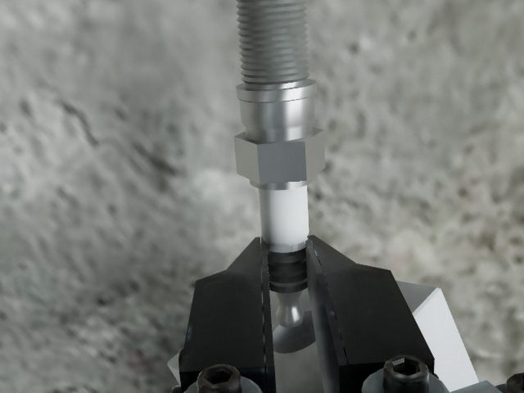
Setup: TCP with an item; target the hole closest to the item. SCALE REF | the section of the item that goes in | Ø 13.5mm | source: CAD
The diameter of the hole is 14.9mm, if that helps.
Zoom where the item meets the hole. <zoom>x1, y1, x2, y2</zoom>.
<zoom>120, 123, 390, 393</zoom>
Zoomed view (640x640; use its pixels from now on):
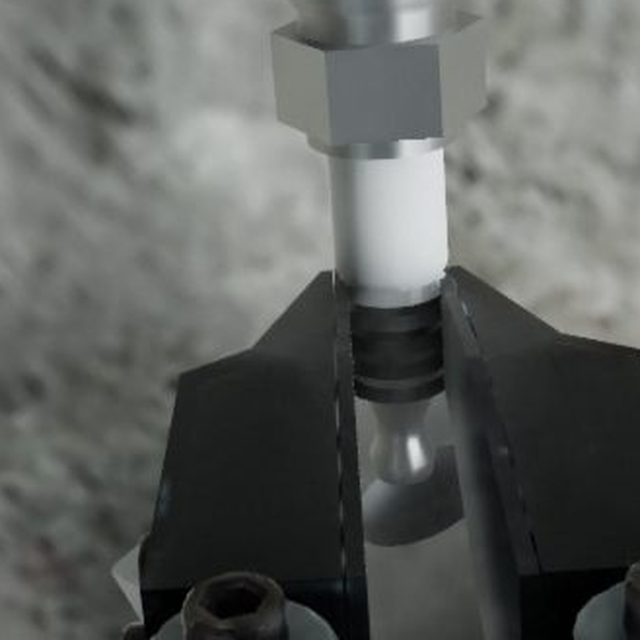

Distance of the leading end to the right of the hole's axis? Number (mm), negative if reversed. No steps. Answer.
-0.5

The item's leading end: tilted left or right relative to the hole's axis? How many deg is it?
Left, 21 degrees

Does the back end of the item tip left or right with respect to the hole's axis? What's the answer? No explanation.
Right

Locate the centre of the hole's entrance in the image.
(422, 493)

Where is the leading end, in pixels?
(403, 469)

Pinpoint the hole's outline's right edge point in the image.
(490, 457)

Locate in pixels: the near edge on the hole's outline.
(442, 531)

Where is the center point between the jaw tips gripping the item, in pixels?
(390, 289)

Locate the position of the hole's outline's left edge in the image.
(354, 530)

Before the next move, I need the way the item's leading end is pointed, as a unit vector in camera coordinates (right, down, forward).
[0.07, 0.94, 0.33]

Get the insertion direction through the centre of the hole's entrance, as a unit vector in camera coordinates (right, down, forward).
[0.42, 0.85, 0.31]

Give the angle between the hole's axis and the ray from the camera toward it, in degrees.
59 degrees

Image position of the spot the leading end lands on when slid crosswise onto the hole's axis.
(407, 464)

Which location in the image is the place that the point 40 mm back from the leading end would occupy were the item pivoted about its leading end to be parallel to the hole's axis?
(217, 110)

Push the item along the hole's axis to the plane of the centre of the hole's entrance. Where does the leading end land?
(419, 498)
